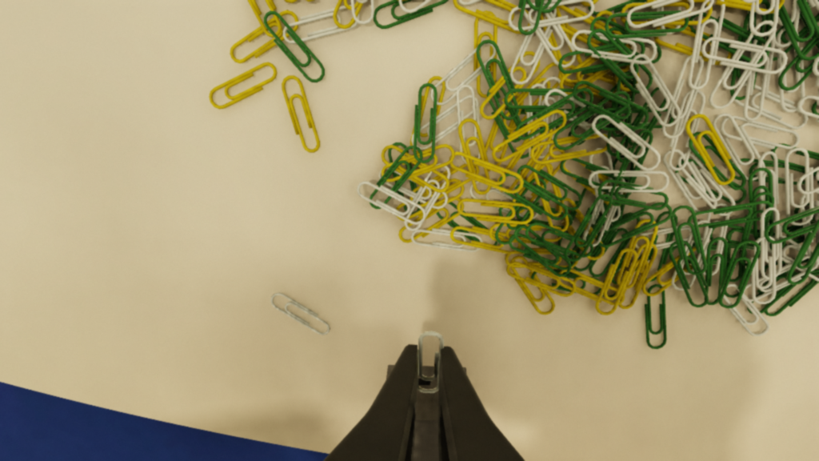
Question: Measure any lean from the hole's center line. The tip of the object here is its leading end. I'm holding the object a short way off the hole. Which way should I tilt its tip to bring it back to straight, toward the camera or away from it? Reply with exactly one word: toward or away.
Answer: toward

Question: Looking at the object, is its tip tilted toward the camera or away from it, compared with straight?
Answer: away

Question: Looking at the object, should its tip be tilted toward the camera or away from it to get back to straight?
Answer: toward

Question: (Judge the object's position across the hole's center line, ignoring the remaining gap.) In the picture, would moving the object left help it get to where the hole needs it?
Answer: Yes

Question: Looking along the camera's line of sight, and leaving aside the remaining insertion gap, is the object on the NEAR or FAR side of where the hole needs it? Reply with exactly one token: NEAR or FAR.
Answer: NEAR

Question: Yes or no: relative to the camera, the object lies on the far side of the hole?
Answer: No
